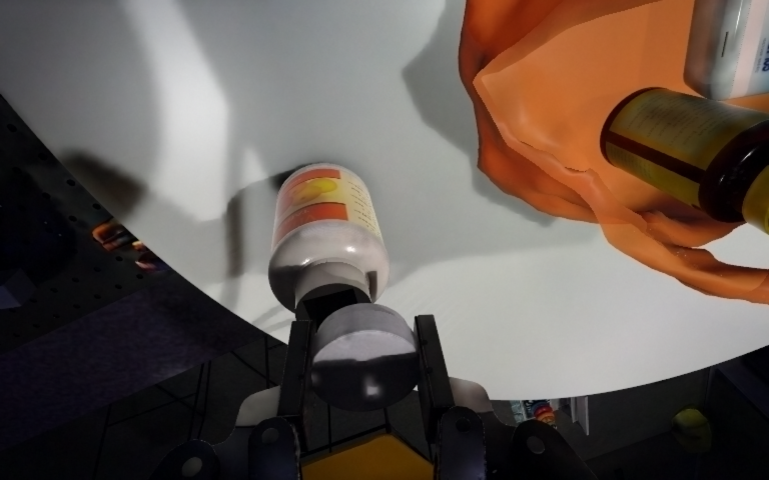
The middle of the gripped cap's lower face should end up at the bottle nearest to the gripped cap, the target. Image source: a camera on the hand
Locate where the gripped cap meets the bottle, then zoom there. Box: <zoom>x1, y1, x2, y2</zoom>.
<zoom>240, 210, 430, 400</zoom>
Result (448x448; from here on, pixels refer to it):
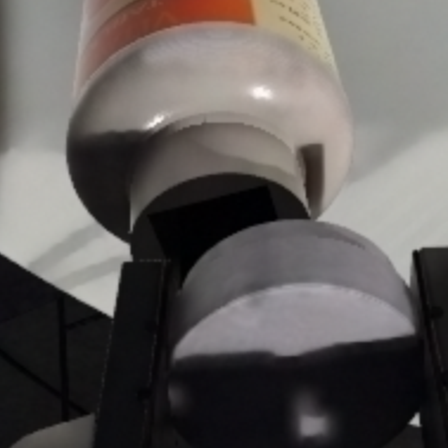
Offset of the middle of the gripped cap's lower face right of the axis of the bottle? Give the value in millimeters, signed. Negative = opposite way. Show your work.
Leading end at [291, 308], bottle at [222, 241]
Gap along the axis ≈ 17.3 mm
Pushed straight on, it lands at [279, 233]
Its miss has a component of 57.1 px right
Scale that way ≈ 5.7 px/mm
Offset = 57.1 / 5.7 = 10.0 mm
Answer: 10.0
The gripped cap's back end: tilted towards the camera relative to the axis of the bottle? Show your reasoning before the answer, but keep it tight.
Leading end at [291, 308]
10 mm back along its center line: [295, 355]
If it were straight, that would be at [300, 359]
The difference has a component of 4.7 px towards the camera
At about 4.12 px/mm, that's 4.7 / 4.12 = 1.1 mm
Its back end leans asin(1.1 / 10) = 6° that way, so its leading end points away from the camera
Answer: Yes
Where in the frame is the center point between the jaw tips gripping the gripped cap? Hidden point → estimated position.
[294, 289]
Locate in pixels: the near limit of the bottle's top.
[212, 173]
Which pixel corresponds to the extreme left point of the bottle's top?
[130, 254]
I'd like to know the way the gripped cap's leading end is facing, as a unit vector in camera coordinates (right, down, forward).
[-0.10, -0.48, 0.87]
